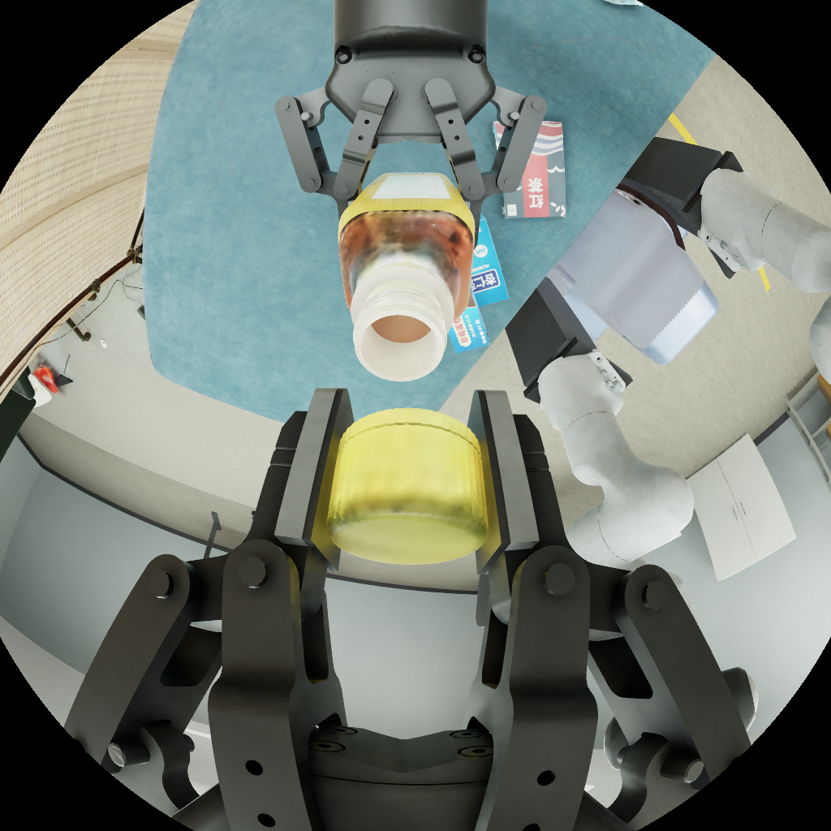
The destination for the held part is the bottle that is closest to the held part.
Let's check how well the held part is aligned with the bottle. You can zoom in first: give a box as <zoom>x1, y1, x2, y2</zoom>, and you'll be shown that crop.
<zoom>260, 250, 650, 640</zoom>
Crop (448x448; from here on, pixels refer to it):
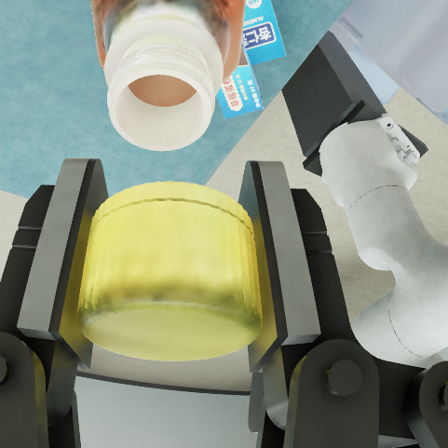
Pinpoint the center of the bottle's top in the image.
(160, 113)
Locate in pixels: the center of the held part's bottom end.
(172, 233)
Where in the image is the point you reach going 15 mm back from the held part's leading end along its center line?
(169, 305)
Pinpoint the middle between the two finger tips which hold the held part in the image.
(172, 211)
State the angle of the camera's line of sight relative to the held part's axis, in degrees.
55 deg
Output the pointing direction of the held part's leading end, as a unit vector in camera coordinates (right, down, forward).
[0.01, -0.75, 0.66]
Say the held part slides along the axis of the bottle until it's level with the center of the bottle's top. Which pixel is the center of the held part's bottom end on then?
(175, 130)
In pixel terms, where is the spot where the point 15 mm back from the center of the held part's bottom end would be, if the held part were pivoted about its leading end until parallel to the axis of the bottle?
(169, 304)
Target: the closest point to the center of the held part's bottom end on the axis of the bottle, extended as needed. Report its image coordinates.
(151, 216)
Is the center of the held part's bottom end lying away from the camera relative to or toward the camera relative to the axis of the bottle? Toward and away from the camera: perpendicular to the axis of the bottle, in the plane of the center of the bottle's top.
away
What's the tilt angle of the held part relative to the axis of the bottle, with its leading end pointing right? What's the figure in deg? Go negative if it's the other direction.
0
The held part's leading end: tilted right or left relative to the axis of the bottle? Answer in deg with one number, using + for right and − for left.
0
